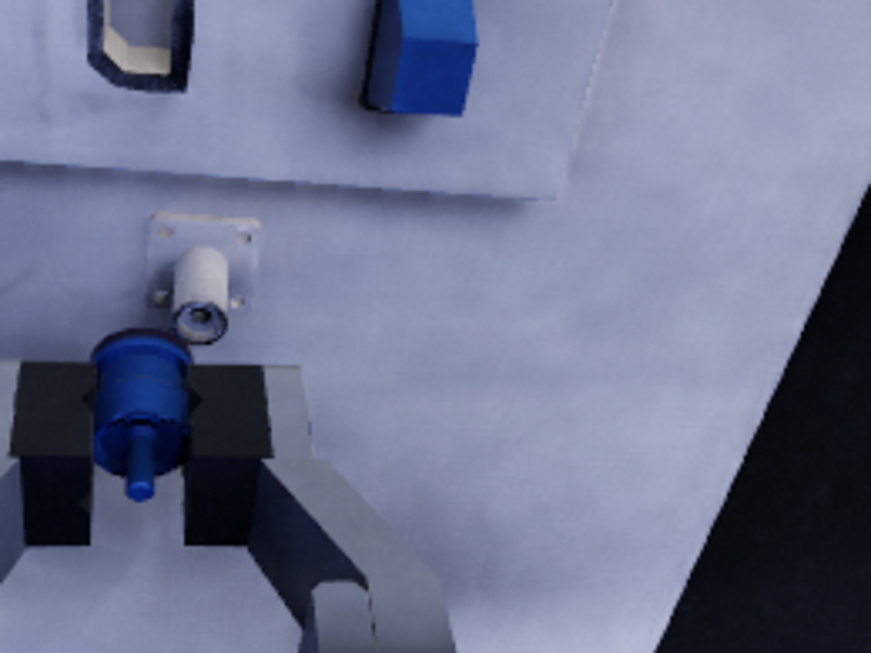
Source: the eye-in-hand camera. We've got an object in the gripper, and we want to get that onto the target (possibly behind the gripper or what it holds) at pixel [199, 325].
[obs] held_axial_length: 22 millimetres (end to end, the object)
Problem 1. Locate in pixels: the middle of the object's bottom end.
(141, 362)
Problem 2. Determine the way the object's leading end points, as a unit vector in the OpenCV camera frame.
[-0.06, -0.63, 0.78]
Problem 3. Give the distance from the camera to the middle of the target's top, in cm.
15.8 cm
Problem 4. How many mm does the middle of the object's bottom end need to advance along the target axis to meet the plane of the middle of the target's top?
13 mm
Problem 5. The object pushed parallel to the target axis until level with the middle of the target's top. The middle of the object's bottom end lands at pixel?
(147, 306)
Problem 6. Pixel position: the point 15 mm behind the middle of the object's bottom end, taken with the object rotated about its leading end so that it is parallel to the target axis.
(132, 439)
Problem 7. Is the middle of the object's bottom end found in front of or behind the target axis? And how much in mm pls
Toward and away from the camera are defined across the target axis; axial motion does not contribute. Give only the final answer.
3 mm in front
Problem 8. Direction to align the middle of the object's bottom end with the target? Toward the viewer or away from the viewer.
Away
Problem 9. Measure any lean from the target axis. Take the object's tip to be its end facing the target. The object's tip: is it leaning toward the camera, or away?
toward
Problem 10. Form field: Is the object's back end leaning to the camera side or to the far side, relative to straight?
The back end leans 7° to the far side.
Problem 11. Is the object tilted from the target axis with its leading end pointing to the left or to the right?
Left
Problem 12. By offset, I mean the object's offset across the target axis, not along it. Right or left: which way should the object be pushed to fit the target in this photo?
It should be pushed to the right.
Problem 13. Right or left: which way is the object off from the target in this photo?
It's off to the left.
